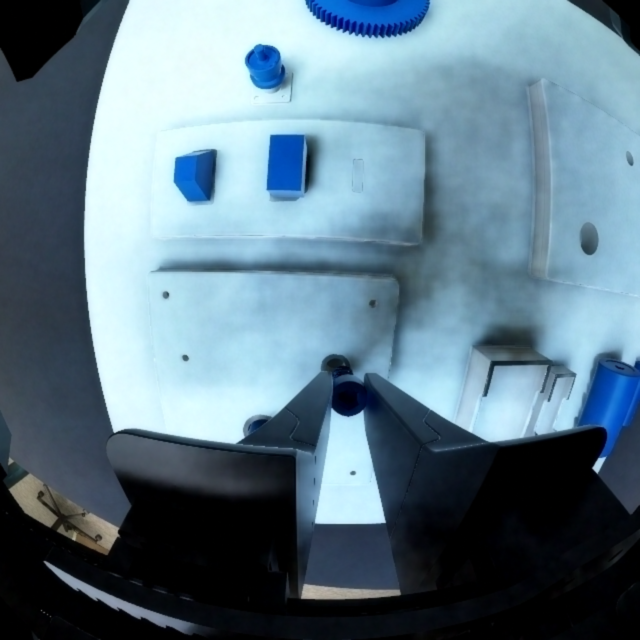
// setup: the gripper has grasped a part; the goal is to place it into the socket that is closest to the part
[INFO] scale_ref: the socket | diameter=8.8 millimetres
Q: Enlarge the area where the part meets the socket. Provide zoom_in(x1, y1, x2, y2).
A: zoom_in(290, 350, 390, 450)
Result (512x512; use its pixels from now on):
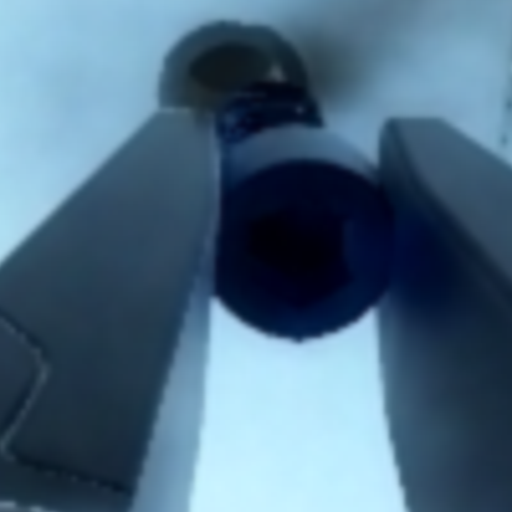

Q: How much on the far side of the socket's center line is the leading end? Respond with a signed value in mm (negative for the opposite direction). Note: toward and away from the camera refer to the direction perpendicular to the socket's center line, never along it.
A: +2

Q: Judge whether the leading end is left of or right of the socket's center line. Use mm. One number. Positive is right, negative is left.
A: +3

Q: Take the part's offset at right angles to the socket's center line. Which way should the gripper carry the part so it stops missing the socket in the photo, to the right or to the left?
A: It should carry it to the left.

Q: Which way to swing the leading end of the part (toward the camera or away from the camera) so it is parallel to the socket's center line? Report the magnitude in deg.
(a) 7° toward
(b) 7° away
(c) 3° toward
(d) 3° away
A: a

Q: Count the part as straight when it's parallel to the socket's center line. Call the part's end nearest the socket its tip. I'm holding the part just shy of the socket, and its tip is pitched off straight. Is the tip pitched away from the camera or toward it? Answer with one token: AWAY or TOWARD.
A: AWAY

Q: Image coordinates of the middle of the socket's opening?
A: [233, 91]

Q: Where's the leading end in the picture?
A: [271, 126]

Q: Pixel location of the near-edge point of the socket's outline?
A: [227, 43]

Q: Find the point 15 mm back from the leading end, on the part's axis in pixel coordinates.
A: [286, 186]

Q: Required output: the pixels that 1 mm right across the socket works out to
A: 11.8

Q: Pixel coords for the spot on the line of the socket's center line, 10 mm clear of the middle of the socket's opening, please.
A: [238, 141]

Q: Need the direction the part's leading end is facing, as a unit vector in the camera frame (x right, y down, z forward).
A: [0.00, -0.12, 0.99]

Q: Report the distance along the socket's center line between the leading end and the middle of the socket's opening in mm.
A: 4 mm

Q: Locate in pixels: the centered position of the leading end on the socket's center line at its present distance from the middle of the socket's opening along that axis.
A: [235, 113]

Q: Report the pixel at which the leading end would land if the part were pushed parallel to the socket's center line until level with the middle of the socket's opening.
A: [268, 104]

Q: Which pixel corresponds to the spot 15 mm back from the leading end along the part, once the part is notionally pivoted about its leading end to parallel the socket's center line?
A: [283, 211]
